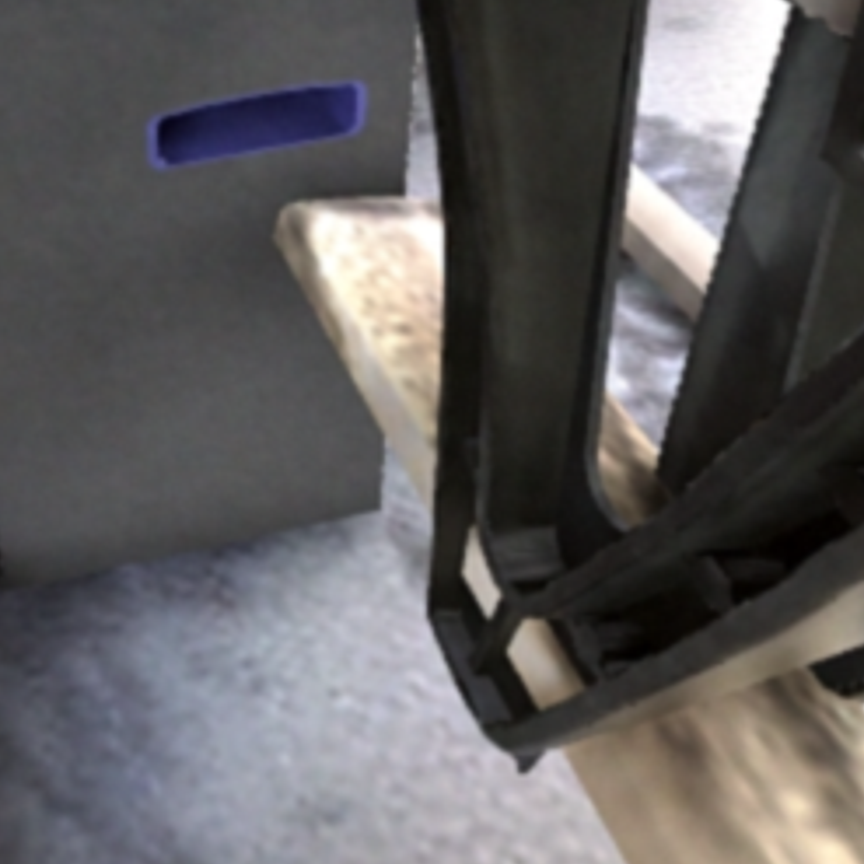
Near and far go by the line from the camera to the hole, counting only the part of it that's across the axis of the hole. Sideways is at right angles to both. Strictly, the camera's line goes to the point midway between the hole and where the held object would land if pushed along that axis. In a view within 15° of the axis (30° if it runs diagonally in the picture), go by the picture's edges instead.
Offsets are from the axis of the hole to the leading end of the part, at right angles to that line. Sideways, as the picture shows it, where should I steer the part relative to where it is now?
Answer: Further left
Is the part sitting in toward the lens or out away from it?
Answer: out
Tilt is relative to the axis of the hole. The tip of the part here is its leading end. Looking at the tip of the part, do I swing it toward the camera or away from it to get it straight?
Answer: Away
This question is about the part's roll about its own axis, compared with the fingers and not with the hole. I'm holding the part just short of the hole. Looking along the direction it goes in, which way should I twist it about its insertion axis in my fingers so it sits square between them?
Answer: Clockwise
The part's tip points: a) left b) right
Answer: b
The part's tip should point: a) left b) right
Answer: a
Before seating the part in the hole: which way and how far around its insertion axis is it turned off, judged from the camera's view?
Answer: clockwise 12°
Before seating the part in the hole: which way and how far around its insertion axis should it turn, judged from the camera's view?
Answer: counterclockwise 12°
